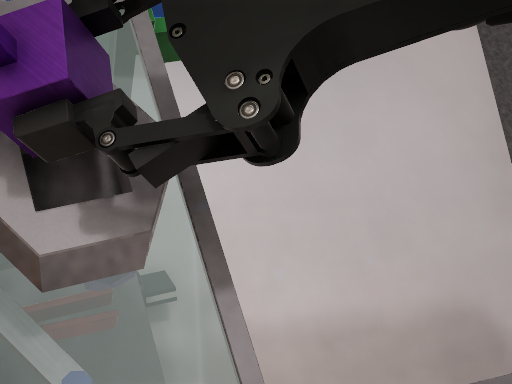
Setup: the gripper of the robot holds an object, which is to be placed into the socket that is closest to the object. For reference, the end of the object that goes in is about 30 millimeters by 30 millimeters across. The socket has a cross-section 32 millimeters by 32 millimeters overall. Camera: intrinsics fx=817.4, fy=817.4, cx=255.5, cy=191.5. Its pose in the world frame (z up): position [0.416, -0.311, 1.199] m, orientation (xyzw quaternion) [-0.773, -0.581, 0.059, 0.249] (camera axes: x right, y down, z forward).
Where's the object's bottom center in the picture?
(72, 106)
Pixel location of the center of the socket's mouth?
(73, 159)
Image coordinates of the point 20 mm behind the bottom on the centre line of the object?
(41, 75)
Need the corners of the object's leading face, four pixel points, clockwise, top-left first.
(28, 82), (109, 55), (118, 132), (33, 158)
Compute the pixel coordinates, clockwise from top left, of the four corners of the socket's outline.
(14, 127), (108, 111), (132, 191), (35, 211)
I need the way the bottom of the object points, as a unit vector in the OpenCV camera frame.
[0.27, 0.39, 0.88]
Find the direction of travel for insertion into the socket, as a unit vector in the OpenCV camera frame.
[-0.20, 0.45, 0.87]
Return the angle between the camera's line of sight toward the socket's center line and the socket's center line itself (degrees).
29 degrees
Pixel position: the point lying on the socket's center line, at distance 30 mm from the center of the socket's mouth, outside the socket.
(73, 111)
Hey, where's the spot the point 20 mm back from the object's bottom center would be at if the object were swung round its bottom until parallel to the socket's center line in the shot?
(72, 70)
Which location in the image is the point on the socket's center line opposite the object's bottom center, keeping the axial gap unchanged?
(73, 142)
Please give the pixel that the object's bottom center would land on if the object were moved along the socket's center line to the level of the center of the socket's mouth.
(71, 124)
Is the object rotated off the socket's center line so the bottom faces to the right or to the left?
right
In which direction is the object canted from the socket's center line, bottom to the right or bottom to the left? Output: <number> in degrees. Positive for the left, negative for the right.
-27
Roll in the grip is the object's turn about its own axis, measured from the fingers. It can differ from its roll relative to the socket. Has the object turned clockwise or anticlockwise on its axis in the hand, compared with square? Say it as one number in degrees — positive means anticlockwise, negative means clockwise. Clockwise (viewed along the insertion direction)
-1
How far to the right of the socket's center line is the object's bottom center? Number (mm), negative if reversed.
-0.6
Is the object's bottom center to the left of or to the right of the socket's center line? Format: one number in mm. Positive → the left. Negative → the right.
0.6
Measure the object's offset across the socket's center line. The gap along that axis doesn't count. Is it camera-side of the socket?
No.
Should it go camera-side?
Yes.
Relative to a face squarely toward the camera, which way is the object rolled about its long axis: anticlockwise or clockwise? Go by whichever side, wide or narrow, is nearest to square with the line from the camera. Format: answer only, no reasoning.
clockwise
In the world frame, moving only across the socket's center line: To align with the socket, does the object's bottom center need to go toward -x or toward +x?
+x
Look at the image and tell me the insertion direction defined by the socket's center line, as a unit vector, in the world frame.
[0.00, 0.00, -1.00]
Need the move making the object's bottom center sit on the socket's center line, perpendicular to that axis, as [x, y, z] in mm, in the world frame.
[13.4, -2.6, 0.0]
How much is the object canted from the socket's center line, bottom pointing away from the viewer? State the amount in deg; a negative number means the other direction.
1
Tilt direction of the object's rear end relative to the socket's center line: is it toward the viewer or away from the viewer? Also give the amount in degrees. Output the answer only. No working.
toward, 1 degree
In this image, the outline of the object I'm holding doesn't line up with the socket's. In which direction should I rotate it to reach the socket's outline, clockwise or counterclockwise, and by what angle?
Counterclockwise, 9°.
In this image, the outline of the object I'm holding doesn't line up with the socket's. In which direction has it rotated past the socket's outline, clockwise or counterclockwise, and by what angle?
Clockwise, 9°.
